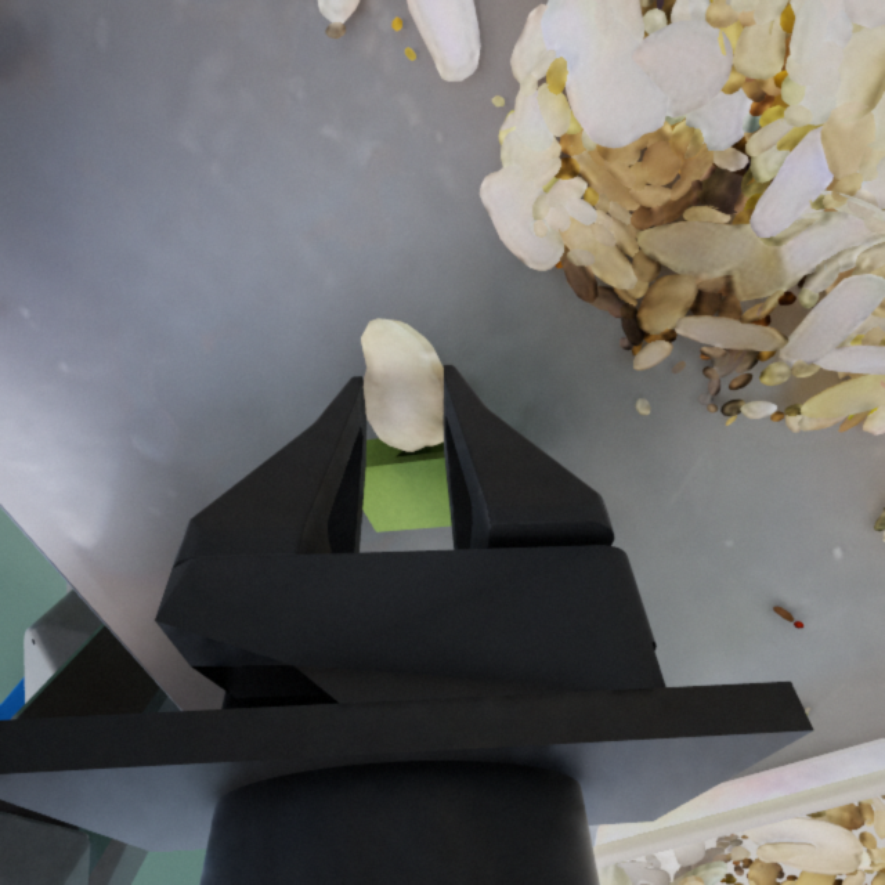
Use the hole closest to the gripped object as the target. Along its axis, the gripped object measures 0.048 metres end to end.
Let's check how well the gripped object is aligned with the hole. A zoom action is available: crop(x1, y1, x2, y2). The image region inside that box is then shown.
crop(260, 280, 520, 540)
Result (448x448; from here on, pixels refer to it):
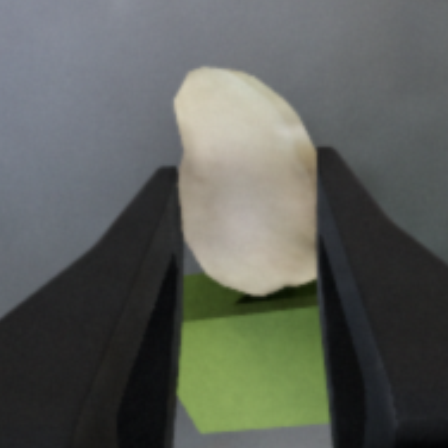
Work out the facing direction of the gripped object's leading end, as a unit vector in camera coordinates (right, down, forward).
[0.10, 0.70, 0.70]
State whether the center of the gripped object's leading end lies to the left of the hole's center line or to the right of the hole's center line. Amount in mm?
6 mm left
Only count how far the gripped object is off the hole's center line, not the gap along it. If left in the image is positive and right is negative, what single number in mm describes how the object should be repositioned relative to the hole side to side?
-6 mm
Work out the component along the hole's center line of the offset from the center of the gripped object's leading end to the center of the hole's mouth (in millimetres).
2
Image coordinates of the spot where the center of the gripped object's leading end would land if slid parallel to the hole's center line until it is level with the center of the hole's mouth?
[270, 300]
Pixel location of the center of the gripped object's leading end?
[267, 292]
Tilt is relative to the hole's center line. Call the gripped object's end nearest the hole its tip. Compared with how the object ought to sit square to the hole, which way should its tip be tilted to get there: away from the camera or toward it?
Toward it
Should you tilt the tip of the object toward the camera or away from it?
toward
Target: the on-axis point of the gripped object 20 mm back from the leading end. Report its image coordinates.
[250, 210]
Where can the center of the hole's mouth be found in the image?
[301, 290]
